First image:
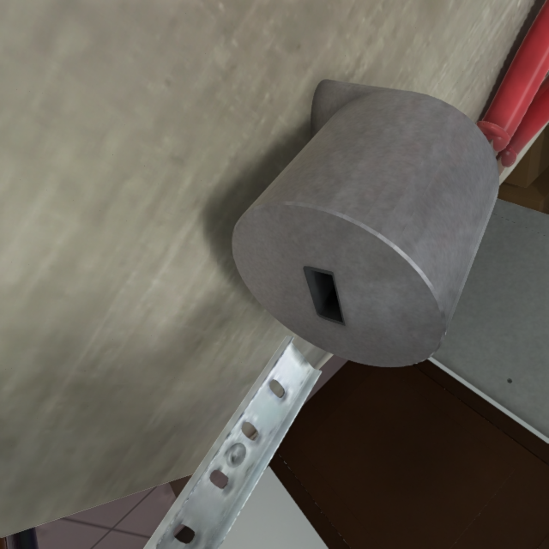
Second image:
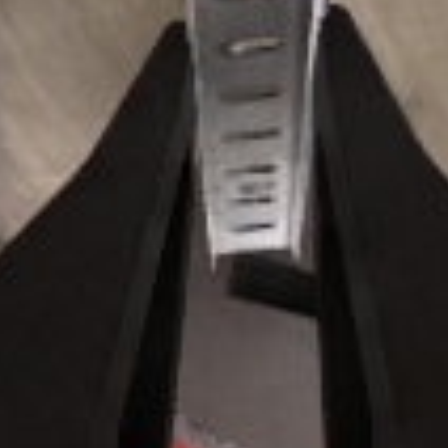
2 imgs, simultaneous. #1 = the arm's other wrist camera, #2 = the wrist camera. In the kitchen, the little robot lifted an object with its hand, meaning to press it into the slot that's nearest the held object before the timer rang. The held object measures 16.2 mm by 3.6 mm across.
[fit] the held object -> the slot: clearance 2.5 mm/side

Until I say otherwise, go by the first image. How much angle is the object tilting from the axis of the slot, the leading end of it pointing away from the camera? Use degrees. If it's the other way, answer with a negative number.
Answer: -2.4
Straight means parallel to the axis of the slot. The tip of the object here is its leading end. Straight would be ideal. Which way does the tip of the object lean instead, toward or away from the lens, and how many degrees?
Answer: Toward the lens, 2.4°
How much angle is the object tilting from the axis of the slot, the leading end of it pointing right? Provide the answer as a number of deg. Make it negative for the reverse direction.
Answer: 0.9
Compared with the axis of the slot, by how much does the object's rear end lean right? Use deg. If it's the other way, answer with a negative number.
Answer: -0.9
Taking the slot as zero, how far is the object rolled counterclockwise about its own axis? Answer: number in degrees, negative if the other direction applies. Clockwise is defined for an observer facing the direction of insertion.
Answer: 20.9
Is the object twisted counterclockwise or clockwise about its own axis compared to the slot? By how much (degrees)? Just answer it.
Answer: Counterclockwise, 20.9°
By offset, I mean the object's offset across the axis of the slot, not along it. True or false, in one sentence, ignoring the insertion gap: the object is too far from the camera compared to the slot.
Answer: True, it is too far from the camera.
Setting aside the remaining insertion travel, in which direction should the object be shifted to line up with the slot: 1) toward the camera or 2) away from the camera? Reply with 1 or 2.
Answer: 1
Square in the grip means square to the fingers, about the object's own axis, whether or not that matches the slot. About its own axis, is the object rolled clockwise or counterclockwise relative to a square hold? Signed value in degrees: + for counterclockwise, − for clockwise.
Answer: 7.8
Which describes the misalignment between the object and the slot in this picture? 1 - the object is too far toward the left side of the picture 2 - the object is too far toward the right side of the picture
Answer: 2
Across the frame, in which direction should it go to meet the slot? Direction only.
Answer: left
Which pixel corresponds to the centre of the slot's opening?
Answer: (324, 296)
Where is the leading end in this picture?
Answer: (304, 353)
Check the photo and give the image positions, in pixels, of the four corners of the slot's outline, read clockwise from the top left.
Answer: (304, 268), (332, 275), (343, 322), (318, 314)
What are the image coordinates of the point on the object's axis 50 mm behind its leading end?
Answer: (192, 531)
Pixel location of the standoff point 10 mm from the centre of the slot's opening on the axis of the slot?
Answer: (308, 322)
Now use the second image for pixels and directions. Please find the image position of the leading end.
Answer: (254, 256)
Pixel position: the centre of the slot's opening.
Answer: (288, 288)
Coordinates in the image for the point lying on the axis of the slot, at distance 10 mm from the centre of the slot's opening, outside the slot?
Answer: (290, 275)
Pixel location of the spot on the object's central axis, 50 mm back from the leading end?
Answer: (254, 147)
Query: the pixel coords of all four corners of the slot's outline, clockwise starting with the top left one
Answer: (242, 256), (343, 282), (334, 322), (232, 295)
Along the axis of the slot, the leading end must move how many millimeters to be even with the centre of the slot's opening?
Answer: 15.9 mm
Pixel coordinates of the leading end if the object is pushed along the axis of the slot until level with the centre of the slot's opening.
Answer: (252, 279)
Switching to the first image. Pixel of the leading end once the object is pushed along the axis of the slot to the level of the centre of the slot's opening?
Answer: (328, 312)
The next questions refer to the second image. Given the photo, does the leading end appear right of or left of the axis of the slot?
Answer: Left
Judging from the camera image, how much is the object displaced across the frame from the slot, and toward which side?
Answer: 7.4 mm toward the left
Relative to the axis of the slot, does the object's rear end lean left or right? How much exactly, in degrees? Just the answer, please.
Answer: Left, 1.4°
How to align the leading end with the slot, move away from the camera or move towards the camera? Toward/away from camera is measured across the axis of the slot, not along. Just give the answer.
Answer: Towards
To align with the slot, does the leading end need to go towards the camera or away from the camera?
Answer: Towards
